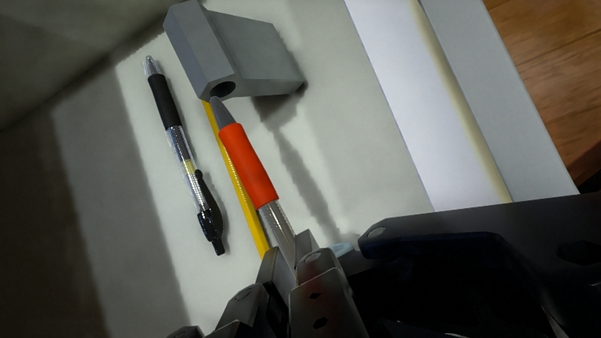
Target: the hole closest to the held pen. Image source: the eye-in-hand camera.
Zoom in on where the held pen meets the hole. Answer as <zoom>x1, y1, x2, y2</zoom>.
<zoom>130, 50, 260, 180</zoom>
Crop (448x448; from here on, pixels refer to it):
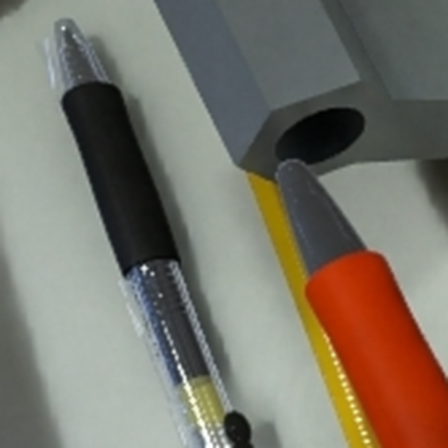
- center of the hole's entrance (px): [320, 137]
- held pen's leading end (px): [289, 167]
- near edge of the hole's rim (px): [310, 114]
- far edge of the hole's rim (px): [330, 158]
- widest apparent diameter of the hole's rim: 97 px
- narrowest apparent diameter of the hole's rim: 48 px
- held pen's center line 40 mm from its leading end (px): [420, 425]
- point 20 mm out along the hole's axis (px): [385, 265]
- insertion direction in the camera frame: [-0.46, -0.87, 0.17]
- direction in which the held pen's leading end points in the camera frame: [-0.47, -0.86, 0.19]
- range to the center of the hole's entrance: 15.0 cm
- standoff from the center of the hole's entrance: 1 mm
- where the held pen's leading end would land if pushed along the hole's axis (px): [286, 162]
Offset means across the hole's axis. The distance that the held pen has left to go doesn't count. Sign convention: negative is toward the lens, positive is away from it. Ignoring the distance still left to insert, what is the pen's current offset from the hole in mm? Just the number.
2
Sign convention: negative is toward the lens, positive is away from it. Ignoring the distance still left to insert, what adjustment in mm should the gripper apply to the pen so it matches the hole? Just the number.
-2
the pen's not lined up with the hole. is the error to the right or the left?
to the left
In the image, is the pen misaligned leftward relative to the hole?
Yes
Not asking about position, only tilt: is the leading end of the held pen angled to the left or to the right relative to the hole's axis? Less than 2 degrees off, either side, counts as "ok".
ok
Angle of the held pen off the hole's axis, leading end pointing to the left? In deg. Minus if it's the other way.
0
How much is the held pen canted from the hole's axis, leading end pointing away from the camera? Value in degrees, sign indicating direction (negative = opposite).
1
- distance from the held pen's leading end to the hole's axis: 6 mm
